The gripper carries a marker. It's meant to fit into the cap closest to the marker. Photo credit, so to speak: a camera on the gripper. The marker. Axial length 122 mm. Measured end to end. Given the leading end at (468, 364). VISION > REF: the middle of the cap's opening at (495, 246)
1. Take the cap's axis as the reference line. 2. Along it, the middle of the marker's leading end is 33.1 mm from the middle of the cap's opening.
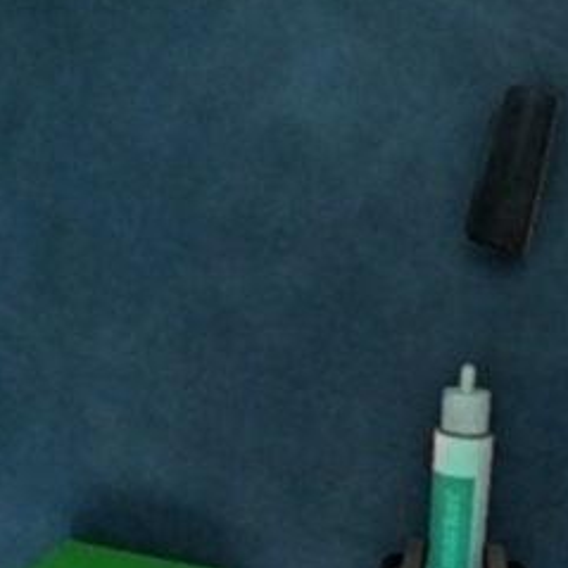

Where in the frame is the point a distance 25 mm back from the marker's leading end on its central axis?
(462, 452)

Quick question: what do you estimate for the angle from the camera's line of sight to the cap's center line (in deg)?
88

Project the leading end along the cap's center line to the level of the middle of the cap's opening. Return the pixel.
(497, 246)

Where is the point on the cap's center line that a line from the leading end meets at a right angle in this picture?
(467, 364)

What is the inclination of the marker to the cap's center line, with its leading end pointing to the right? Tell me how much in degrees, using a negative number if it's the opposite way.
-10

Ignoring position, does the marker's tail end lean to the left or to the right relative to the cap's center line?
right

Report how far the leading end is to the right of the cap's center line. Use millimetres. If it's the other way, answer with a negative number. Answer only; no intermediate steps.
0.3
